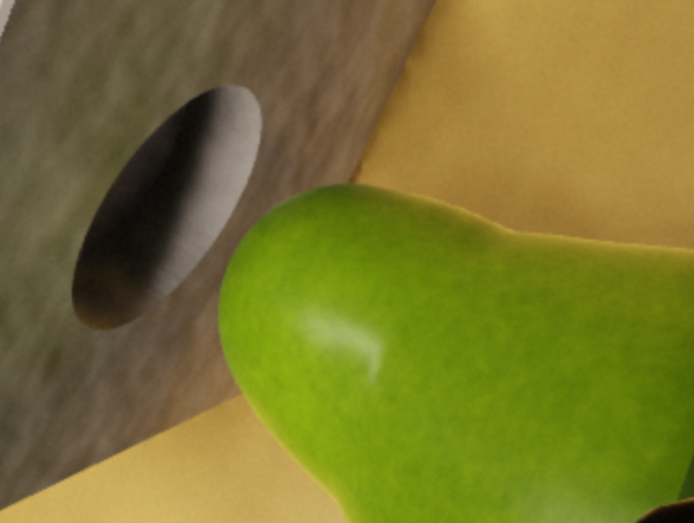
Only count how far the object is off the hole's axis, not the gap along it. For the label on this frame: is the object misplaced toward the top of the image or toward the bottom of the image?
Top
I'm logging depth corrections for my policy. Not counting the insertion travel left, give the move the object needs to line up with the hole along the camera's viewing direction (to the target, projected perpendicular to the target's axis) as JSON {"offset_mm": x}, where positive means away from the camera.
{"offset_mm": 1.8}
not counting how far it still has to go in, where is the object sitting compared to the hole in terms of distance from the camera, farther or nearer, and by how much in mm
nearer, 1.8 mm
